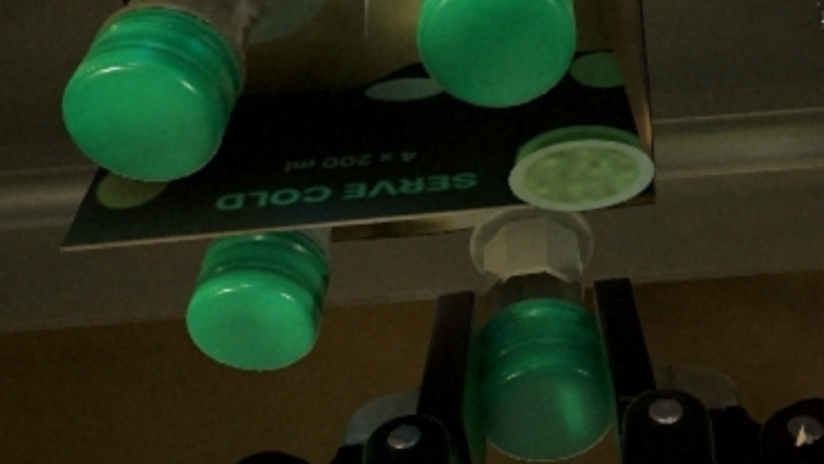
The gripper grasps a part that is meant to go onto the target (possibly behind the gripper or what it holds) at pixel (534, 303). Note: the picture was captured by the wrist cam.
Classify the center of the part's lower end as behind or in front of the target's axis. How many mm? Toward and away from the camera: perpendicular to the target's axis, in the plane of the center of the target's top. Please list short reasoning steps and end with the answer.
Leading end at [541, 347], target at [534, 303]
Gap along the axis ≈ 8.2 mm
Pushed straight on, it lands at [539, 314]
Its miss has a component of 12.1 px away from the viewer
Scale that way ≈ 3.51 px/mm
Offset = 12.1 / 3.51 = 3.4 mm
So: 3.4 mm behind
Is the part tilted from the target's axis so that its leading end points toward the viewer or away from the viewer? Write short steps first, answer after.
If it were straight, the part would be seen about 50° from end-on
It's seen about 44° from end-on
Its rear end leans 50 - 44 = 6° toward the viewer, so its leading end points away from the viewer
So: Away
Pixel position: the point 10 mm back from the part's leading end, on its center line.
[543, 386]
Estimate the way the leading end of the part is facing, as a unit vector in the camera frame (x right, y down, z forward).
[-0.05, -0.50, 0.87]
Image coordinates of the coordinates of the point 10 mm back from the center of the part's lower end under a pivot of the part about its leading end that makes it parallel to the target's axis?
[543, 390]
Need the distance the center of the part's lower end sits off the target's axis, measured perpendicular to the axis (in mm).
3.6
